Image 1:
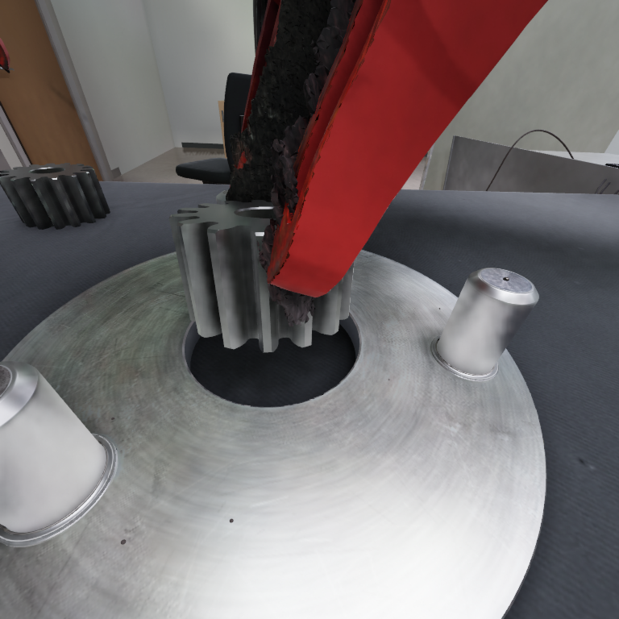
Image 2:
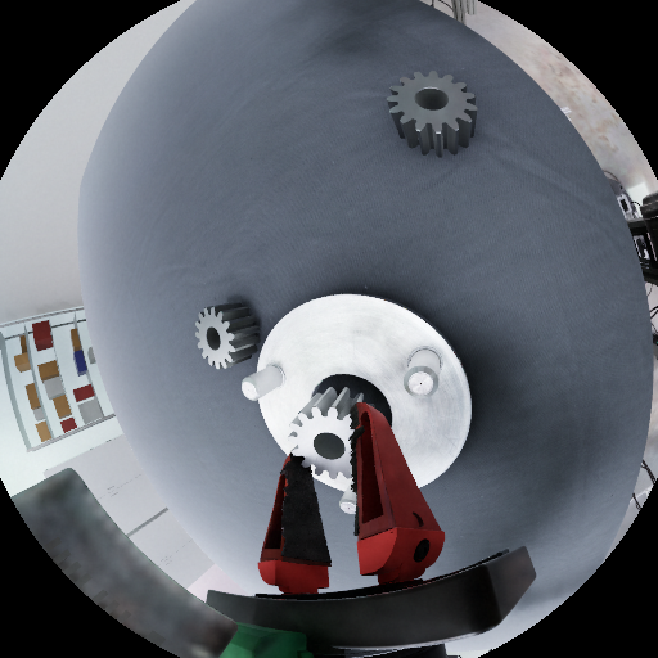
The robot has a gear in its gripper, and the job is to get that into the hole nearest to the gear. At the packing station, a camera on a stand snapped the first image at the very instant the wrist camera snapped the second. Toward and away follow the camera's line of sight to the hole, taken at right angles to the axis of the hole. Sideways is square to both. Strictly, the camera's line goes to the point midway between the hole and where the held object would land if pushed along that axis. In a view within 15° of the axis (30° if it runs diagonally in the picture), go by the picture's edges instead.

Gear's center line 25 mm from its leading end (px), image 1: (268, 212)
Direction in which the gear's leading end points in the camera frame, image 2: [0.29, -0.12, 0.95]
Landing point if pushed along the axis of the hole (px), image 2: (348, 414)
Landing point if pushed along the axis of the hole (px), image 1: (273, 331)
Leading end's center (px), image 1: (272, 306)
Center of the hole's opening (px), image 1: (274, 330)
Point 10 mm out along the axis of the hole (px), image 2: (342, 423)
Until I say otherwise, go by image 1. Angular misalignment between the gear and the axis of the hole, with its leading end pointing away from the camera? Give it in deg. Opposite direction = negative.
-9
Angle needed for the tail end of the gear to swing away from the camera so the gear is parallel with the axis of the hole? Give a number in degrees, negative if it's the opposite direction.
-9
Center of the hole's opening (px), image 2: (348, 414)
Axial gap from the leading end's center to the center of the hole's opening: 9 mm
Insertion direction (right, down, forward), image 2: [0.42, -0.19, 0.89]
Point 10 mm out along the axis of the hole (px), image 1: (273, 303)
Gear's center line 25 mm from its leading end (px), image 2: (329, 446)
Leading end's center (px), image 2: (342, 422)
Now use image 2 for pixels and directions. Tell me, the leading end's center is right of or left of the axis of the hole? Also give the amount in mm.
0 mm
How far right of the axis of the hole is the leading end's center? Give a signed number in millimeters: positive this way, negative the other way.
0
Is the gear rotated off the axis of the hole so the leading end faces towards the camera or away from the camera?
Away
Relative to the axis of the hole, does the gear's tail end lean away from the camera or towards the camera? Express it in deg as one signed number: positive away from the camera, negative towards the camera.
-8
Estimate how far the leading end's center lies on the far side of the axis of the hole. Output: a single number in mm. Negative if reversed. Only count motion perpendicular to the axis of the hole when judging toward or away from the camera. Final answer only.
0
